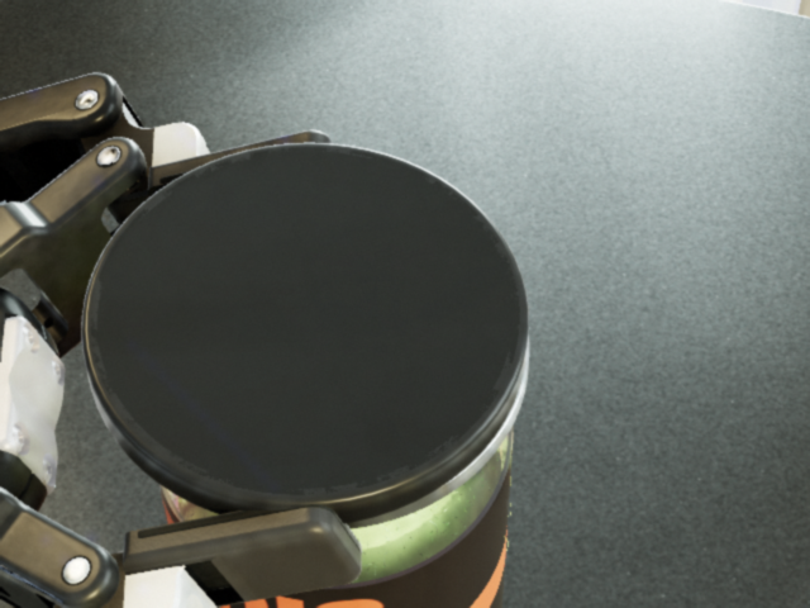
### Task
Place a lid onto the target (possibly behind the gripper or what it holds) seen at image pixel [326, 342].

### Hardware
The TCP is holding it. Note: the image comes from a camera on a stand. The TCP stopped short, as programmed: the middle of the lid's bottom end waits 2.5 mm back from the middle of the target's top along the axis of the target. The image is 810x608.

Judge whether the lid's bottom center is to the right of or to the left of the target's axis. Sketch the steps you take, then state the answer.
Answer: Bottom at (307, 337), target at (326, 342)
Gap along the axis ≈ 2.5 mm
Pushed straight on, it lands at (308, 345)
Its miss has a component of 18.5 px left
Scale that way ≈ 5.35 px/mm
Offset = 18.5 / 5.35 = 3.5 mm
So: left

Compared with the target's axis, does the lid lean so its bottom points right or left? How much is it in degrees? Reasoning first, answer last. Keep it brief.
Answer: Bottom at (307, 337)
10 mm back along its center line: (305, 306)
If it were straight, that would be at (304, 305)
The difference has a component of 1.0 px right
At about 5.51 px/mm, that's 1.0 / 5.51 = 0.2 mm
Its back end leans asin(0.2 / 10) = 1° that way, so its bottom points left
So: 1 degree left

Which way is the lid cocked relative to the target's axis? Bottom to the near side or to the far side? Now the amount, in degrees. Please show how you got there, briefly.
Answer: Bottom at (307, 337)
10 mm back along its center line: (305, 306)
If it were straight, that would be at (304, 305)
The difference has a component of 0.6 px to the near side
At about 4.4 px/mm, that's 0.6 / 4.4 = 0.1 mm
Its back end leans asin(0.1 / 10) = 1° that way, so its bottom points to the far side
So: 1 degree to the far side
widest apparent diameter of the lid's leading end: 439 px
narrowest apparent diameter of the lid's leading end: 357 px
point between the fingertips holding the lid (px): (396, 329)
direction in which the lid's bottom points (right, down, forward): [-0.01, 0.59, 0.81]
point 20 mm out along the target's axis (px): (321, 277)
